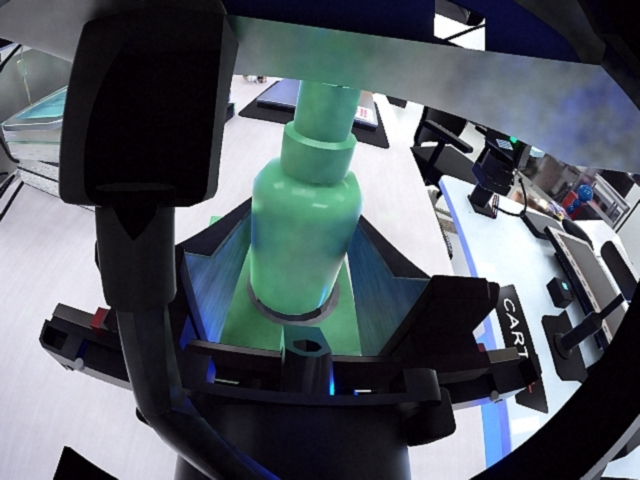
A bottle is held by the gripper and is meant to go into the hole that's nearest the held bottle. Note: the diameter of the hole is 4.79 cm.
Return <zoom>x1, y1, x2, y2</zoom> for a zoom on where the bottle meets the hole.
<zoom>130, 10, 470, 350</zoom>
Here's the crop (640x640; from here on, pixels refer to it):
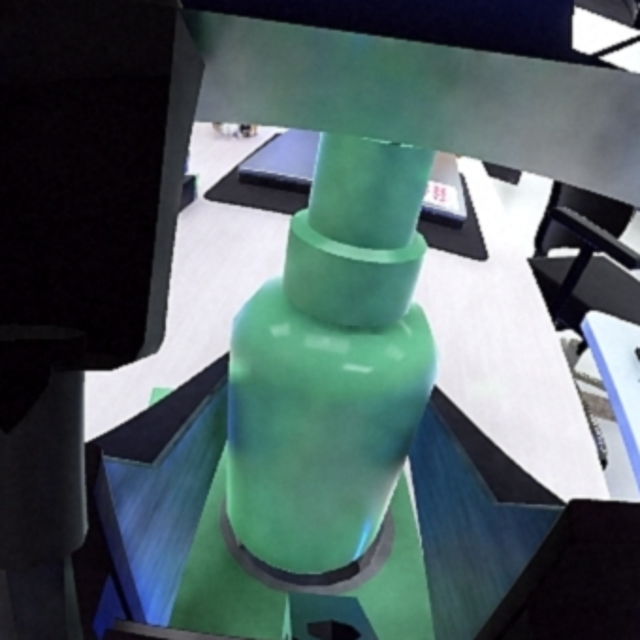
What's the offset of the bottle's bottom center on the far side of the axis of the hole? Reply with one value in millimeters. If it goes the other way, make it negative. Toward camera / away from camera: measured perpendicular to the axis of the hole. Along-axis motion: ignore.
0.6
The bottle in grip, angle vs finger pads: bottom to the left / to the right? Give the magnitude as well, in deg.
1° left
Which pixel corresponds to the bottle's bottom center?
[303, 510]
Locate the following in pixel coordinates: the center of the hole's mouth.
[308, 518]
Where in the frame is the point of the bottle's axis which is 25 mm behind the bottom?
[313, 456]
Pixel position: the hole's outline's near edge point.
[295, 585]
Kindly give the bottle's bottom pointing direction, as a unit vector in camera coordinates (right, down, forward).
[-0.19, 0.70, 0.69]
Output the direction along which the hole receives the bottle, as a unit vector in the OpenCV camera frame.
[-0.19, 0.70, 0.69]
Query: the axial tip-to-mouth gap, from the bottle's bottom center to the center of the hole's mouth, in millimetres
2.5
